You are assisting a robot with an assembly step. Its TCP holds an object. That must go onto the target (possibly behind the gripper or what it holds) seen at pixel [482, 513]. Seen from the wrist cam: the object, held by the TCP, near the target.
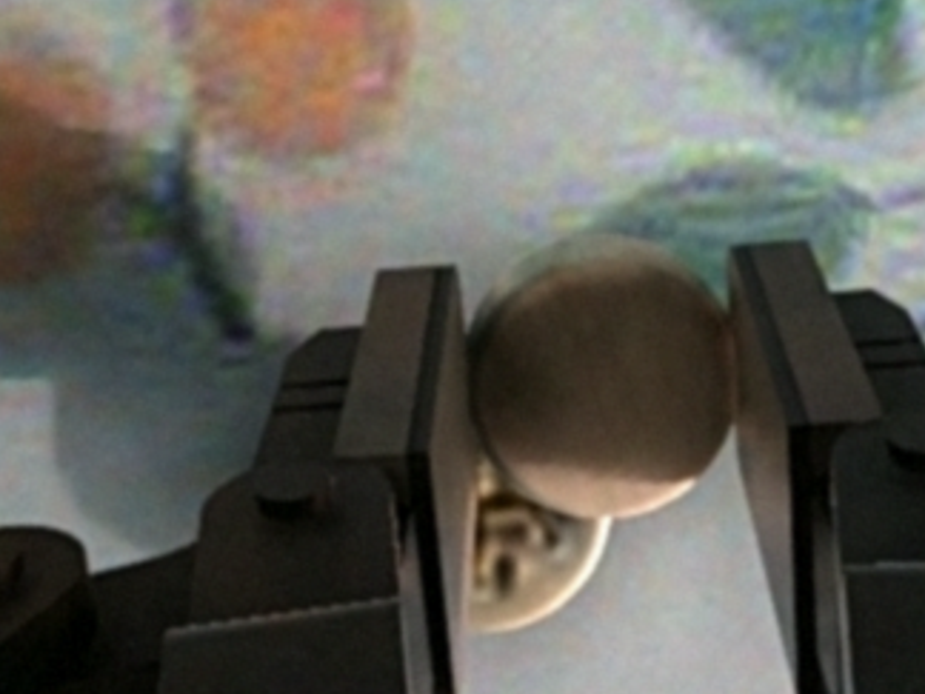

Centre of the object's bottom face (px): (599, 358)
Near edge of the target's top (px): (459, 390)
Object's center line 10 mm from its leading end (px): (601, 390)
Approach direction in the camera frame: [-0.08, -0.11, 0.99]
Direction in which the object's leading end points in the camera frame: [-0.02, -0.17, 0.98]
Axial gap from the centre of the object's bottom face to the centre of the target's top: 0.27 cm
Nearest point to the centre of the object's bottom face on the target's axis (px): (483, 522)
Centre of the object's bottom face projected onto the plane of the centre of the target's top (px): (597, 352)
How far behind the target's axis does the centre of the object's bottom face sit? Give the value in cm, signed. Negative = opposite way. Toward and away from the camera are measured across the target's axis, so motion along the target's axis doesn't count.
-1.31
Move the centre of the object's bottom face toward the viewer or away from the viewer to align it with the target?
Away
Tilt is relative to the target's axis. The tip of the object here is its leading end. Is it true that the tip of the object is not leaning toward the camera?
No
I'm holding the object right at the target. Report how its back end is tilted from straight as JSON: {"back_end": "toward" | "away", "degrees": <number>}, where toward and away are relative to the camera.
{"back_end": "away", "degrees": 2.8}
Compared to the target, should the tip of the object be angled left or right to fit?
Left.
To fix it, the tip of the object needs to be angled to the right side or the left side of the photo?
It needs to be angled to the left side.
